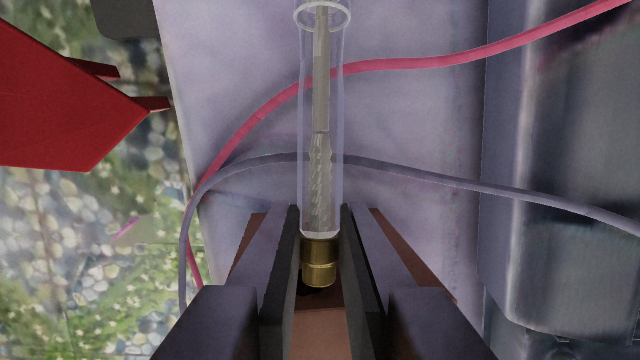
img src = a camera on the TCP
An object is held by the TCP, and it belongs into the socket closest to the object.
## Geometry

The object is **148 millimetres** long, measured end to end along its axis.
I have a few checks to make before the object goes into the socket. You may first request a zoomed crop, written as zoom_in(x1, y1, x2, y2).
zoom_in(170, 80, 450, 360)
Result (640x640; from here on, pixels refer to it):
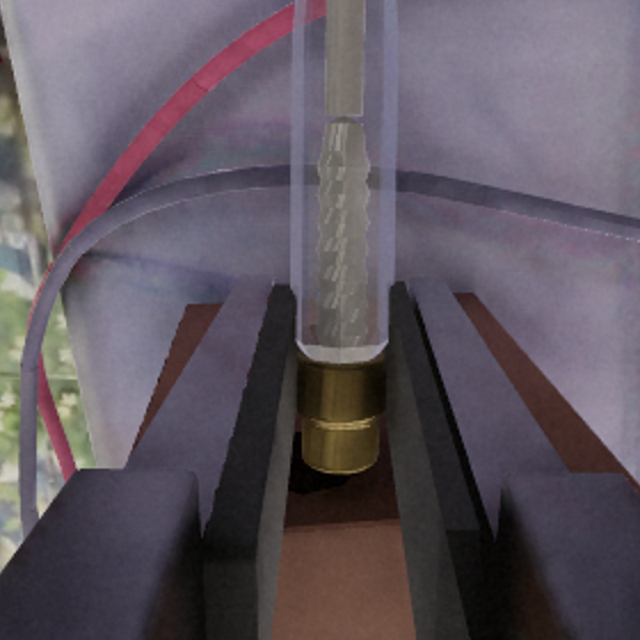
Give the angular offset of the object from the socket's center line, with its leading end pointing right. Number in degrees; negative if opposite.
-1
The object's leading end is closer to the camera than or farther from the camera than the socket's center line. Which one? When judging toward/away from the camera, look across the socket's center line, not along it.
closer
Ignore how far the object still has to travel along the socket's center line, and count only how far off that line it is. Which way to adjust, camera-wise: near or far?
Far.
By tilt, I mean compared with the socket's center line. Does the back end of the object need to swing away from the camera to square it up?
No
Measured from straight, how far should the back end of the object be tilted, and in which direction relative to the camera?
10°, toward the camera
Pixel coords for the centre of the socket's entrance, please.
(308, 459)
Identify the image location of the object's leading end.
(339, 462)
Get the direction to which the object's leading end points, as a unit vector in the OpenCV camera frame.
[-0.01, 1.00, 0.07]
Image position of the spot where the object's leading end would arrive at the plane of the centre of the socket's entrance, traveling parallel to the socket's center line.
(339, 482)
